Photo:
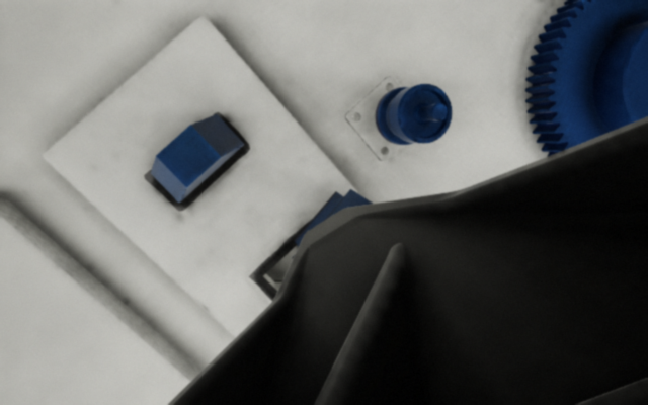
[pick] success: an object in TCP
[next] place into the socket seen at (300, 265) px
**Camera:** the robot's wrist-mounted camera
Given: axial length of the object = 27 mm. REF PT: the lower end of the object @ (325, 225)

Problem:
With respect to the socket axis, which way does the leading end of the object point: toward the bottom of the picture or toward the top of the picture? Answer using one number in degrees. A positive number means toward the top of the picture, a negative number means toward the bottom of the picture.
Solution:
+6

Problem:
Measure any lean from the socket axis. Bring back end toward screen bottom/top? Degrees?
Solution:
Toward screen top, 6°

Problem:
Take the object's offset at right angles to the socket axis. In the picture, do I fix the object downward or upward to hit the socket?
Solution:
Fix it downward in the picture.

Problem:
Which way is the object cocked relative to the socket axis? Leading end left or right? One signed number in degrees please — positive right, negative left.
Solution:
-4

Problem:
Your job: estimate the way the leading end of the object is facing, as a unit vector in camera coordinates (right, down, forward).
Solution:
[-0.27, -0.23, 0.93]

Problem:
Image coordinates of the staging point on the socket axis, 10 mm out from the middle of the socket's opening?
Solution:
(307, 276)

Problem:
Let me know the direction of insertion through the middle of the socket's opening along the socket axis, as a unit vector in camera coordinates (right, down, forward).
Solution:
[-0.21, -0.14, 0.97]

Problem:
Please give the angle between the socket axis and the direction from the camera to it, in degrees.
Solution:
18

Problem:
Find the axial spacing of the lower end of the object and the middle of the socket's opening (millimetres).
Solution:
3

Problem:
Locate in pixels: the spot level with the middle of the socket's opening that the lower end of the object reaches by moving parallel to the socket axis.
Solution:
(323, 223)
